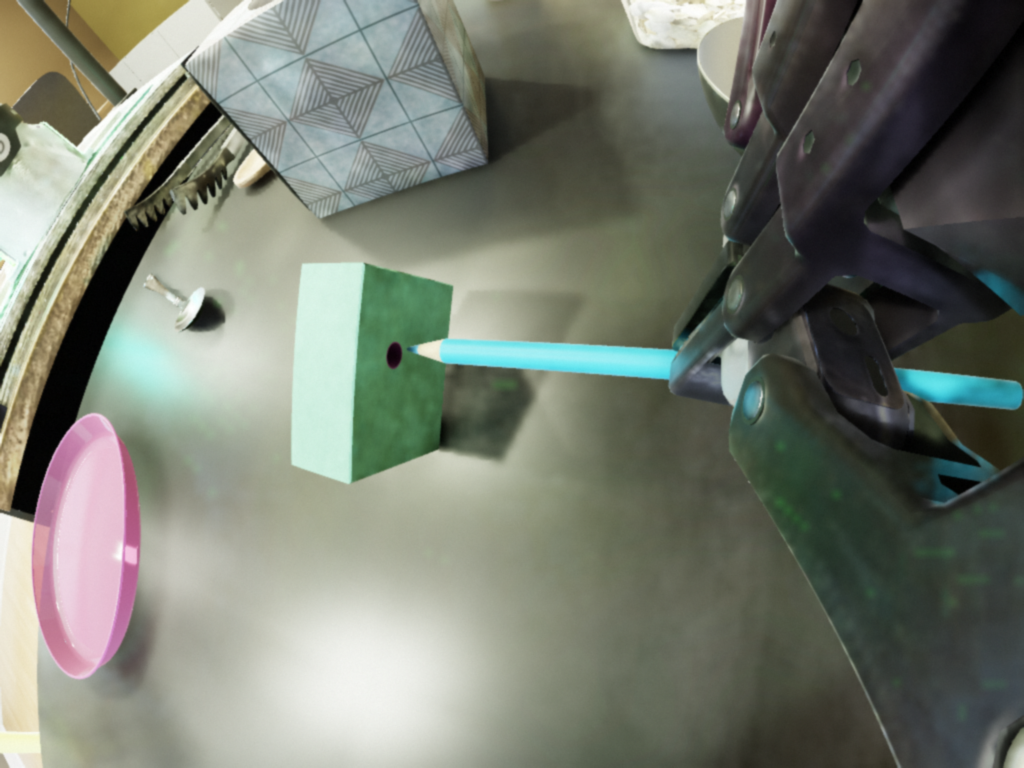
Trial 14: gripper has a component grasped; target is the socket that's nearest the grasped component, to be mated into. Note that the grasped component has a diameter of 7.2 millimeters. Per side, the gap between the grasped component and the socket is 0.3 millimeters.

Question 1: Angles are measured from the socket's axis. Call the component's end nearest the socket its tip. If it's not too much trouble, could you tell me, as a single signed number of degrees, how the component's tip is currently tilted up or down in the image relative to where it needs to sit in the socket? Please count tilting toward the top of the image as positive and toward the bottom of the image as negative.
-3°
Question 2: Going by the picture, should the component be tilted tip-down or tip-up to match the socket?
tip-up
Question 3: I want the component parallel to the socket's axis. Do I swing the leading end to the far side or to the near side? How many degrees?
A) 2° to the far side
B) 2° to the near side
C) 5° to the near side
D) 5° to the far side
C
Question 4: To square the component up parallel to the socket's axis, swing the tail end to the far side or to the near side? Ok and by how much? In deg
5° to the far side
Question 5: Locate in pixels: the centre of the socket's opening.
[394, 355]
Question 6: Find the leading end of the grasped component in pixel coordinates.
[407, 349]
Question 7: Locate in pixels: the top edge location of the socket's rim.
[396, 342]
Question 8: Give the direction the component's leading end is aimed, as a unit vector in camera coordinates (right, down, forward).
[-0.90, -0.08, 0.42]
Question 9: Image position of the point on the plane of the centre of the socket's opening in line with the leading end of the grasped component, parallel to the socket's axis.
[396, 347]
